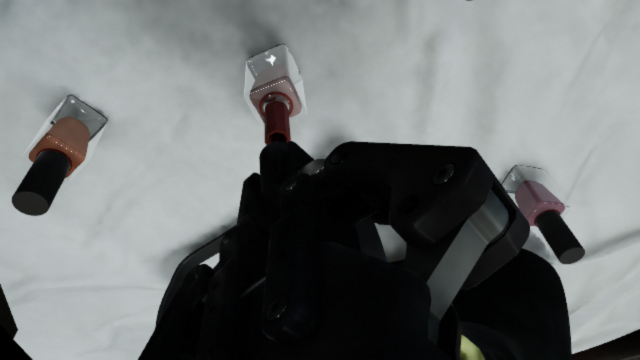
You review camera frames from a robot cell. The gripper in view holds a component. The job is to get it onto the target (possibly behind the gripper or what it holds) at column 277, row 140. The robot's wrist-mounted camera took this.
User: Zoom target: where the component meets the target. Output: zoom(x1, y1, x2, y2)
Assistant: zoom(230, 110, 330, 210)
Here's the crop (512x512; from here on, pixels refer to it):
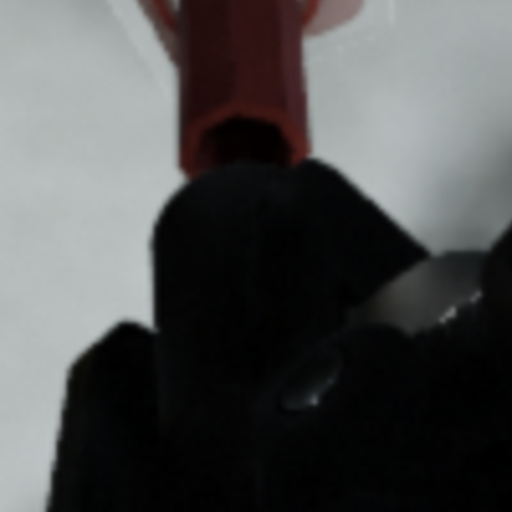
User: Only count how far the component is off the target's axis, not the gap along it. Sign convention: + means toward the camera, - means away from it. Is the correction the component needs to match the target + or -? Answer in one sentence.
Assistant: The correction is -.
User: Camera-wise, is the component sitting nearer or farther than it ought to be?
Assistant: nearer
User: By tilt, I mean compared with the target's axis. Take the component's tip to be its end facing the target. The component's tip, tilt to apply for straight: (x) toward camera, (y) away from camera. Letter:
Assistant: x
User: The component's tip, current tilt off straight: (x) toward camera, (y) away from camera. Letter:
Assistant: y
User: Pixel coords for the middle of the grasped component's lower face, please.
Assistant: [245, 246]
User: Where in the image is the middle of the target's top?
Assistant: [244, 157]
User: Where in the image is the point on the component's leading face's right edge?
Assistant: [340, 240]
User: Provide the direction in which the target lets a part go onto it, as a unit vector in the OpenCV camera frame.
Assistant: [-0.10, -0.64, 0.76]
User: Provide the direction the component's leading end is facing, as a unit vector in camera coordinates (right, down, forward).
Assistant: [-0.14, -0.52, 0.84]
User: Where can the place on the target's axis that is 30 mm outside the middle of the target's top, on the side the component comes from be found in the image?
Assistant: [253, 359]
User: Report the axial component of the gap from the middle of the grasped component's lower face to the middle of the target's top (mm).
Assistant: 17.6 mm
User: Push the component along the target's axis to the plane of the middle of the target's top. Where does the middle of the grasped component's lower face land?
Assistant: [241, 133]
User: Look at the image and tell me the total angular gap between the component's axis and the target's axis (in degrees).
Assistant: 8 deg
